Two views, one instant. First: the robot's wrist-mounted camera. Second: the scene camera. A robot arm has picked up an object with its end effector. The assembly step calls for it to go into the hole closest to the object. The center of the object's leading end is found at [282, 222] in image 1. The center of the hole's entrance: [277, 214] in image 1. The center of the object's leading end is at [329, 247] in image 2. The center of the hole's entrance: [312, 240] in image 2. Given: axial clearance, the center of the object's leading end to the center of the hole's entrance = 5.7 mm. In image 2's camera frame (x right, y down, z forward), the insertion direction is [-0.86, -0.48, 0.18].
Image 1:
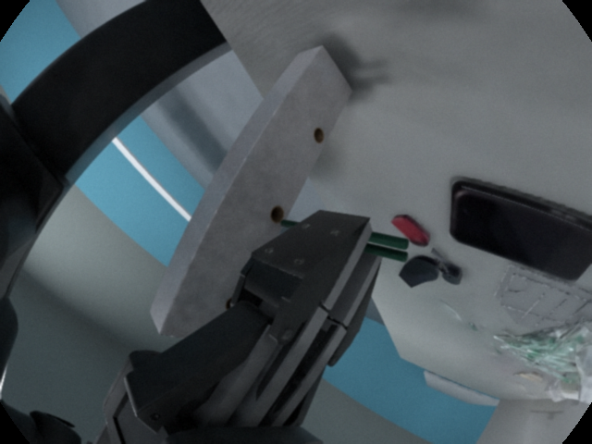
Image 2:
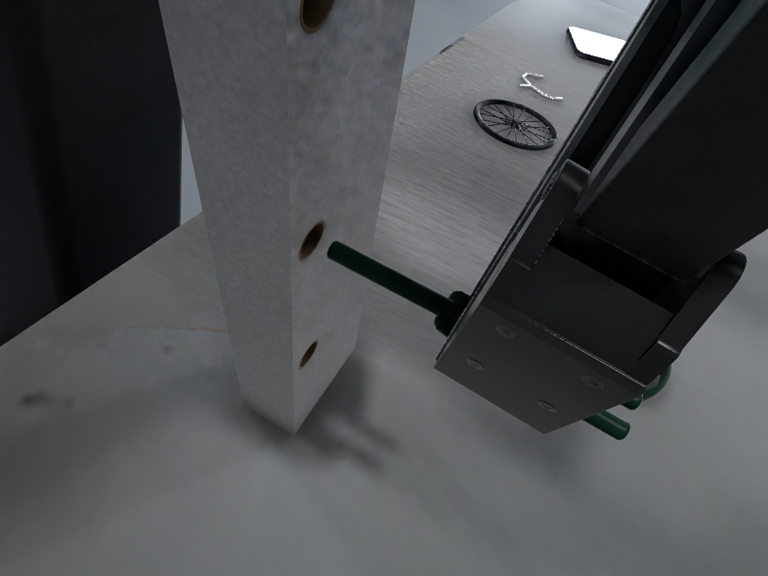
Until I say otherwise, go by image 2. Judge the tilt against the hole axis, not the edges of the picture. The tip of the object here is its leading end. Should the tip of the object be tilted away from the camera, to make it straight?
Yes
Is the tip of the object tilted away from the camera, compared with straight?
No
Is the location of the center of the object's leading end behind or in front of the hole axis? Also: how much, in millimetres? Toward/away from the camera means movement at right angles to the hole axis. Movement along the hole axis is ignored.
In front, 3.8 mm
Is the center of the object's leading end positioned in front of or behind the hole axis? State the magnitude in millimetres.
In front, 3.8 mm
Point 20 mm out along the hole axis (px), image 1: [301, 222]
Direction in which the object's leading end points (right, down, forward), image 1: [-0.70, -0.15, 0.70]
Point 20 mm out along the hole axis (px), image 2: [386, 282]
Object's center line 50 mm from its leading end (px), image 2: [529, 360]
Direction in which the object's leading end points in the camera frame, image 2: [-0.87, -0.49, 0.11]
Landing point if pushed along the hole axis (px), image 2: [308, 236]
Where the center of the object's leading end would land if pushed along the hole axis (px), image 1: [276, 220]
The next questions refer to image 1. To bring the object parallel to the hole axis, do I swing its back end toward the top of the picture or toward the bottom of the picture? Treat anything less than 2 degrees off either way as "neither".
Down
